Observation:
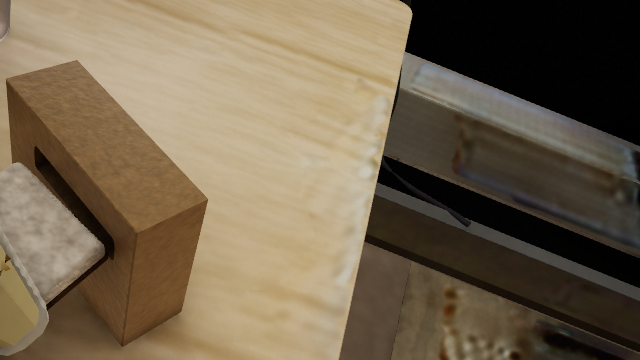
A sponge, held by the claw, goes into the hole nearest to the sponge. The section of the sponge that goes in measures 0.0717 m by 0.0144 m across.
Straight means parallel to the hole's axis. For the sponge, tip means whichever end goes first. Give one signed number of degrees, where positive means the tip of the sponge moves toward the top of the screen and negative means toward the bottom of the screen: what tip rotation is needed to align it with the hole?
-17
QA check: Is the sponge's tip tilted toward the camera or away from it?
The tip is tilted 15° toward the camera.
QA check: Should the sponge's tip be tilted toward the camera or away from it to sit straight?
The tip should be tilted 15° away from the camera.
